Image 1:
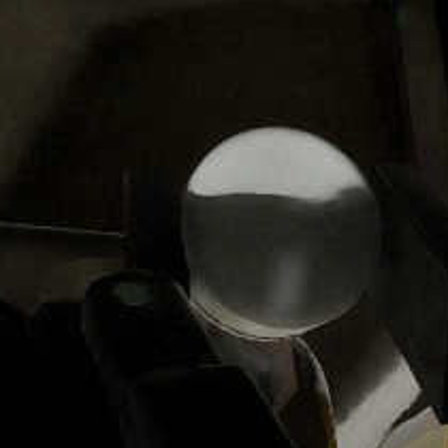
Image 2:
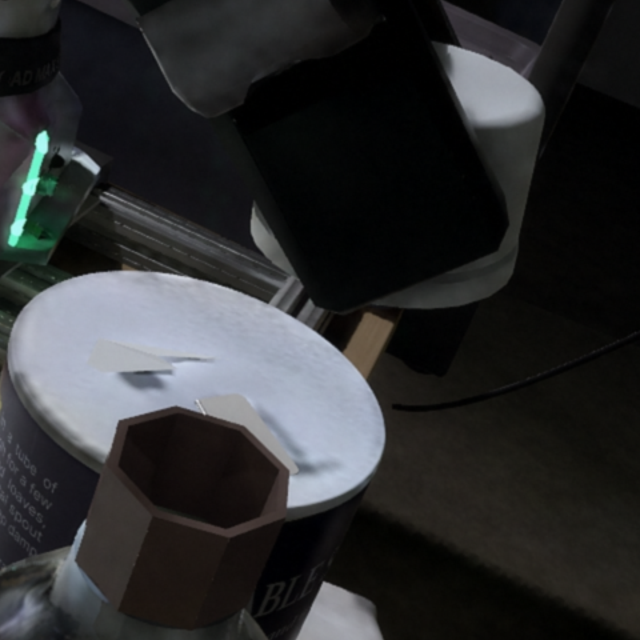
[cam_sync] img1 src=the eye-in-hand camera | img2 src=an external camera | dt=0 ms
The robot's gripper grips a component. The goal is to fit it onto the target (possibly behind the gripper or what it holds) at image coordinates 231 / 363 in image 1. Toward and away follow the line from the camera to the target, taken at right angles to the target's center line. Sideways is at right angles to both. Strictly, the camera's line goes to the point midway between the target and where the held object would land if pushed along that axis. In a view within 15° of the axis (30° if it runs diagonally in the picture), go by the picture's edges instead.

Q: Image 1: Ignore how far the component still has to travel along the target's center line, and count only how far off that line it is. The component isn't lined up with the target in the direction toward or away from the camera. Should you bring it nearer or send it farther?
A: Nearer
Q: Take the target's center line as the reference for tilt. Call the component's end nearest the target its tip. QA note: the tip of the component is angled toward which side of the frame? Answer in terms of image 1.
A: Left
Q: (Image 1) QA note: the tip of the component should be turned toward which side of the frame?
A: Right
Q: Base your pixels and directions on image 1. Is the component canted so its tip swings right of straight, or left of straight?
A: Left
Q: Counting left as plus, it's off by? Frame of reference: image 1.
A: 5 mm
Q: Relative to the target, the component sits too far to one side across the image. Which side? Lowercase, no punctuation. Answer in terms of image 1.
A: left
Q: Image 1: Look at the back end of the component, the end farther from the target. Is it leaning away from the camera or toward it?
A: Toward it
